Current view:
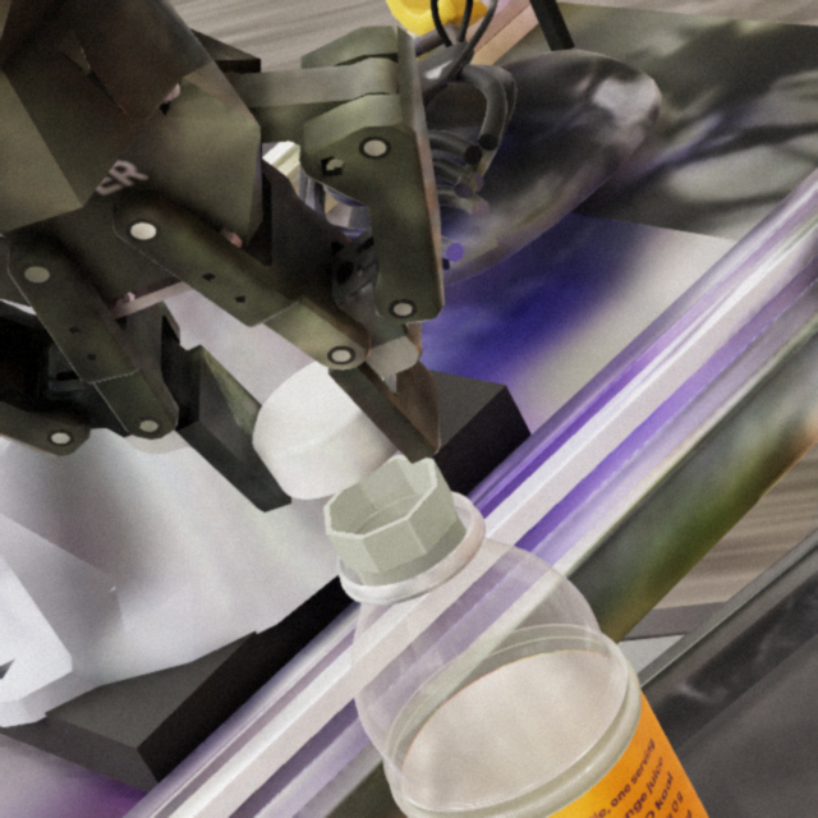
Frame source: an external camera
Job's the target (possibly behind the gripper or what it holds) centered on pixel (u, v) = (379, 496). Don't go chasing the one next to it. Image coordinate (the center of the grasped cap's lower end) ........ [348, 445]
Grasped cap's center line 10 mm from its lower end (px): [324, 411]
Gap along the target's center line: 16 mm
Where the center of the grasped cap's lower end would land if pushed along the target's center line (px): [378, 500]

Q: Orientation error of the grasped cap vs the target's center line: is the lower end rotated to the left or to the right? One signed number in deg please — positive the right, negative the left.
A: 5

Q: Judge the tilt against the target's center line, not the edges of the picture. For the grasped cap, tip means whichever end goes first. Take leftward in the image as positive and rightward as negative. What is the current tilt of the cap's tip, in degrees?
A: -5°

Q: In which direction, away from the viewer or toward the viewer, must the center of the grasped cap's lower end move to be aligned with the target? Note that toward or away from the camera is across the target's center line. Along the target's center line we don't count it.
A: Away

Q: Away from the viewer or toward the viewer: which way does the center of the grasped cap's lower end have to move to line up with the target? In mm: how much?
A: Away, 1 mm

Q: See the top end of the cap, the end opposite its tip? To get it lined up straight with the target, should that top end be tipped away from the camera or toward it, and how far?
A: Toward the camera, 2 degrees.
